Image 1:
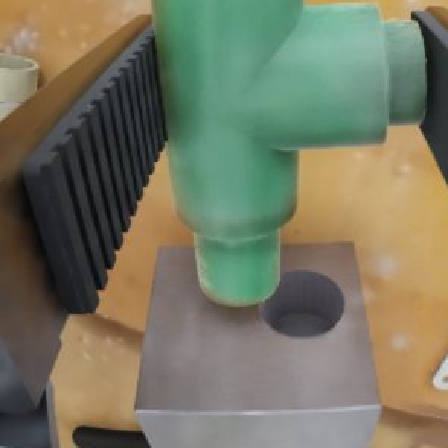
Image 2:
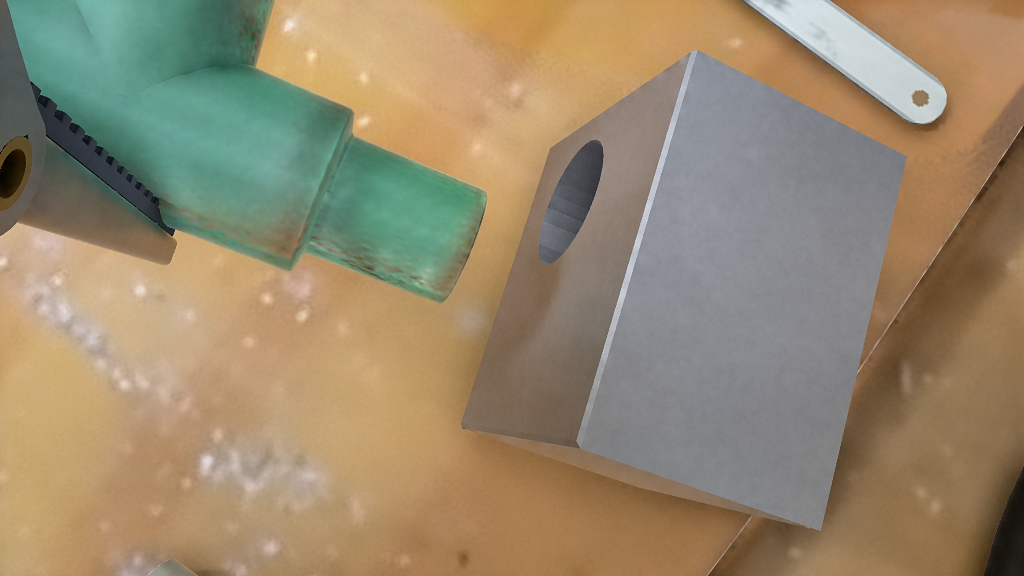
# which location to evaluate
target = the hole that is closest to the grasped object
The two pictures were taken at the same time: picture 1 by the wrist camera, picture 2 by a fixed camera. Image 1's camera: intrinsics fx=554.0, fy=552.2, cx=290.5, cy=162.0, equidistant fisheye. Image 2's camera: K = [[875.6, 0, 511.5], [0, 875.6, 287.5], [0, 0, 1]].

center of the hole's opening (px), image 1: (301, 302)
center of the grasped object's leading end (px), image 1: (239, 278)
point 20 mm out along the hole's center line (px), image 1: (303, 253)
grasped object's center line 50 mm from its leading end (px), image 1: (228, 94)
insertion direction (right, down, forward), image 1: [-0.01, 0.79, 0.61]
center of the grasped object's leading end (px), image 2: (464, 248)
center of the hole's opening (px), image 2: (569, 202)
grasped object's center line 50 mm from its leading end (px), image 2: (158, 128)
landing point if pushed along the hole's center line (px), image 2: (552, 283)
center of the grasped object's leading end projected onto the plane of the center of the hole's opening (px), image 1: (243, 316)
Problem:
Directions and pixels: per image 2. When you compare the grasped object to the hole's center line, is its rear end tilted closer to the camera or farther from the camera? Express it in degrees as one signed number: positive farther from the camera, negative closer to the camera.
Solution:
4
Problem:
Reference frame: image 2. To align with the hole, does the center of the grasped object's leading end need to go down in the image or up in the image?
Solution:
up
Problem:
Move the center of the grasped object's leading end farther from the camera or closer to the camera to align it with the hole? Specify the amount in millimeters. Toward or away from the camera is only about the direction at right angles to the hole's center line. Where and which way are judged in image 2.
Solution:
farther, 8.7 mm
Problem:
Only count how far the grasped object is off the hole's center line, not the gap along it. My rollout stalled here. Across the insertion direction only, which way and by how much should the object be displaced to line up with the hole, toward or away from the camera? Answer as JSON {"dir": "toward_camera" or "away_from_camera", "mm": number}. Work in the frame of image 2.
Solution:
{"dir": "away_from_camera", "mm": 8.7}
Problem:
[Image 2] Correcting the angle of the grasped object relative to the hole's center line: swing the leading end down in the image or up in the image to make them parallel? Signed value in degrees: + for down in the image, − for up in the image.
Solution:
1
